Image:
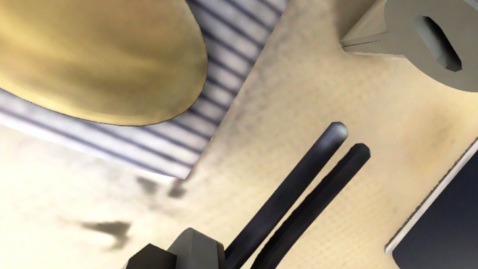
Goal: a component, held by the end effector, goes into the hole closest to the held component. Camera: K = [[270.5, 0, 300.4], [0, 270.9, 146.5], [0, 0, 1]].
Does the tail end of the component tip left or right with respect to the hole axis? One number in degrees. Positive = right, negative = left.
+1

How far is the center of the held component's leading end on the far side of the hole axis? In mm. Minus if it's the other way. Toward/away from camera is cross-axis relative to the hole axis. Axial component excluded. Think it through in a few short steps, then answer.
Leading end at (355, 135), hole at (437, 45)
Gap along the axis ≈ 23.1 mm
Pushed straight in, it lands at (434, 50)
Its miss has a component of 6.4 px away from the camera
Scale that way ≈ 2.81 px/mm
Offset = 6.4 / 2.81 = 2.3 mm
Answer: +2.3

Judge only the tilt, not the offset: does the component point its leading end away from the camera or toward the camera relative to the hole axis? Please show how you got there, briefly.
Leading end at (355, 135)
30 mm back along its center line: (258, 245)
If it were straight, that would be at (259, 241)
The difference has a component of 3.9 px toward the camera
At about 2.0 px/mm, that's 3.9 / 2.0 = 2.0 mm
Its tail end leans asin(2.0 / 30) = 4° that way, so its leading end points away from the camera
Answer: away

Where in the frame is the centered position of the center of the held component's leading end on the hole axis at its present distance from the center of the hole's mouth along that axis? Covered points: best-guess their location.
(356, 134)
